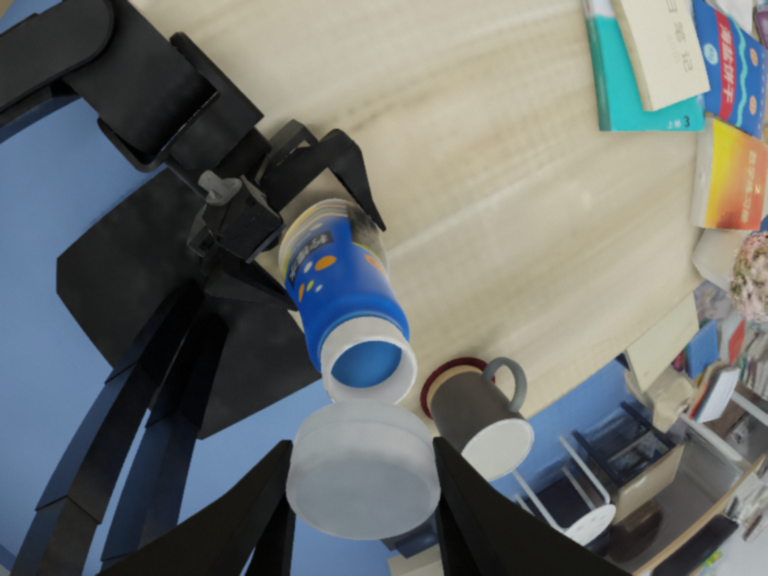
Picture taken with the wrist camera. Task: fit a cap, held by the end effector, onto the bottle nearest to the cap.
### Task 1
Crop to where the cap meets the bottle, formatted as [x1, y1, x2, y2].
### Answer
[210, 240, 480, 510]
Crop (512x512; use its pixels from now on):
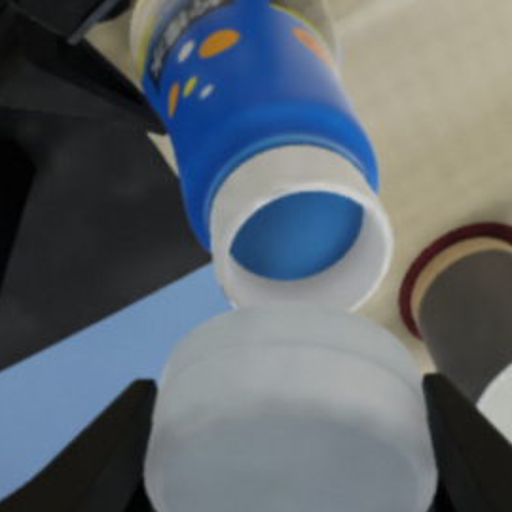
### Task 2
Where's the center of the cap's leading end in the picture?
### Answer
(291, 400)
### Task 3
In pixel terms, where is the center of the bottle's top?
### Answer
(306, 260)
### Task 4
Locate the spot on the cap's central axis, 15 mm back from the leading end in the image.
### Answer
(290, 472)
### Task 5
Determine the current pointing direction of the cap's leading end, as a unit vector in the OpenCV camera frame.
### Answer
[-0.03, -0.37, 0.93]
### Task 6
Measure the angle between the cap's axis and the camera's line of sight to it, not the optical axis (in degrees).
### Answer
45.5
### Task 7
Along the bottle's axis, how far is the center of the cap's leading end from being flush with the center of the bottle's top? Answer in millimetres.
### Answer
32.1 mm
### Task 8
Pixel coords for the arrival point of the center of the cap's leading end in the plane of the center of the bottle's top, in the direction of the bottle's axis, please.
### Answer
(262, 284)
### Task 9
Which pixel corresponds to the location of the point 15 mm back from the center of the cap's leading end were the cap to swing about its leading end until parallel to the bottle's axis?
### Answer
(309, 470)
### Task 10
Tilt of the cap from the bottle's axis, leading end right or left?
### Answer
right
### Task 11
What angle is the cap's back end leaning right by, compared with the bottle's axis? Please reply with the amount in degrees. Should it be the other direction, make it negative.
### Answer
-10.5
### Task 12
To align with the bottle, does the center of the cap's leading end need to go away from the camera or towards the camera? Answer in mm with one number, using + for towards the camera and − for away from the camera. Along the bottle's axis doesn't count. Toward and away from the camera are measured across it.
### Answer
+2.7
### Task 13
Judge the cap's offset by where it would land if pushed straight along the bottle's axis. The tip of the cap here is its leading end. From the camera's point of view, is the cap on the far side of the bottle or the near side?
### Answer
The far side
